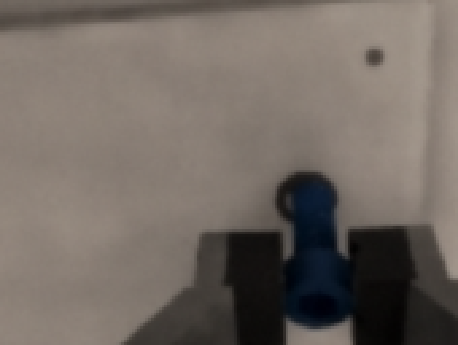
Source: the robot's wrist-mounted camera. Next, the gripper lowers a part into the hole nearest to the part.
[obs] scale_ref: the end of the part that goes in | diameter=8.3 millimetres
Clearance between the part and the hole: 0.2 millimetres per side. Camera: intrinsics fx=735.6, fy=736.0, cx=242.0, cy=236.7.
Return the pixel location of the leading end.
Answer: (312, 195)

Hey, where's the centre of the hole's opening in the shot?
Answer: (306, 199)

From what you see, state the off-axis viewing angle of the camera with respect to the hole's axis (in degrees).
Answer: 28

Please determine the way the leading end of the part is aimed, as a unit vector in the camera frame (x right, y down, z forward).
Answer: [0.03, -0.70, 0.71]

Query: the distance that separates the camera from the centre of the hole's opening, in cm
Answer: 15.4 cm

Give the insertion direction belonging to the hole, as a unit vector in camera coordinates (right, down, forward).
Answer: [-0.03, -0.50, 0.87]

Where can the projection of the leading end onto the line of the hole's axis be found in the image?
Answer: (309, 211)

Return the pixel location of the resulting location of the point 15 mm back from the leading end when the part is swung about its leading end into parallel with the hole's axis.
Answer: (321, 232)

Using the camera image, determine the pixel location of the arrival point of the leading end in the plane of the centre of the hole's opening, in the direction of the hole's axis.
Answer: (309, 183)

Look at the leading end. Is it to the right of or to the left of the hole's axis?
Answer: Right

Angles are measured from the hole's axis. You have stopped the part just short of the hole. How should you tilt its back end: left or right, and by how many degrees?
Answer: Right, 7°

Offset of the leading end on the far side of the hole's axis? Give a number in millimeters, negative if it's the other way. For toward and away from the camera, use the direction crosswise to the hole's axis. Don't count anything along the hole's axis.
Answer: -3

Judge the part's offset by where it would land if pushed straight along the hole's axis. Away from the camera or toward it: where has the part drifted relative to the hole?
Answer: Toward it

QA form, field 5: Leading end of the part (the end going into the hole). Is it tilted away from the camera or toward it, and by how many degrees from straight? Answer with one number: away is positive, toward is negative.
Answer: -13°

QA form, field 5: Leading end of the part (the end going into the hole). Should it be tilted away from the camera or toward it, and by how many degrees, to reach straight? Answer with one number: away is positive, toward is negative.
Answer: 13°

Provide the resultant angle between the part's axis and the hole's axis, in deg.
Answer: 15
